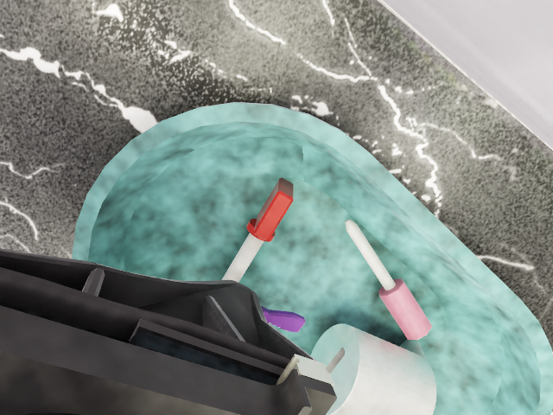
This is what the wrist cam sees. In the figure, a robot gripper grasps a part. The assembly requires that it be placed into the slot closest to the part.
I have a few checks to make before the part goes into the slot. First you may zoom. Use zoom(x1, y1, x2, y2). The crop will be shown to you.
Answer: zoom(240, 295, 360, 415)
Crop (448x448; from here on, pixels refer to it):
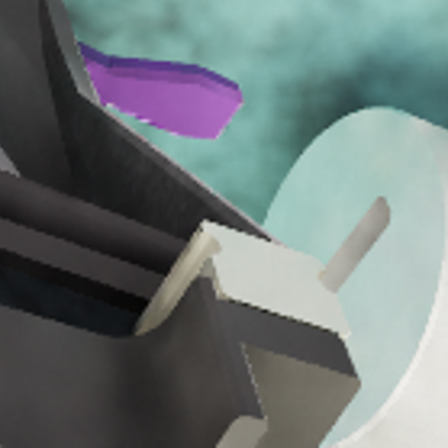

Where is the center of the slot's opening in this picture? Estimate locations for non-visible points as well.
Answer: x=337, y=270

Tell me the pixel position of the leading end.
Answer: x=197, y=159

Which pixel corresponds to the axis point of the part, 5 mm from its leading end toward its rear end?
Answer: x=164, y=144

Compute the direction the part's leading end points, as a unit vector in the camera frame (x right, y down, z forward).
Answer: [0.83, 0.46, 0.31]

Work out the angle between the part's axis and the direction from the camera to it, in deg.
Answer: 63

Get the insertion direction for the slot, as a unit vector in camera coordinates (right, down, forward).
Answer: [0.84, 0.43, 0.33]

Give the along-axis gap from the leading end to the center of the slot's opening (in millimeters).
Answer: 23

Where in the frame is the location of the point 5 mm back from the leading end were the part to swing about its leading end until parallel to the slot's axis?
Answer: x=163, y=145

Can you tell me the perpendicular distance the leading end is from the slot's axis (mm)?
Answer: 7
